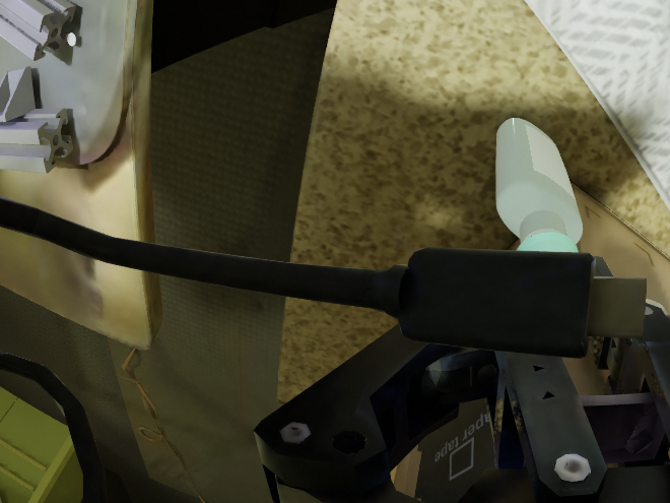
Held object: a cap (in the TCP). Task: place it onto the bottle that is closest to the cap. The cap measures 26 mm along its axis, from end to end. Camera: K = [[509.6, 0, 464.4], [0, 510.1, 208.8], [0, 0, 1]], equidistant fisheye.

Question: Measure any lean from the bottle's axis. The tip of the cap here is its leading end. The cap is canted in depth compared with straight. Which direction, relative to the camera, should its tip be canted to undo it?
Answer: Away from the camera
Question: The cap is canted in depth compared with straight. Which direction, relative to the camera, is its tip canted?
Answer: Toward the camera
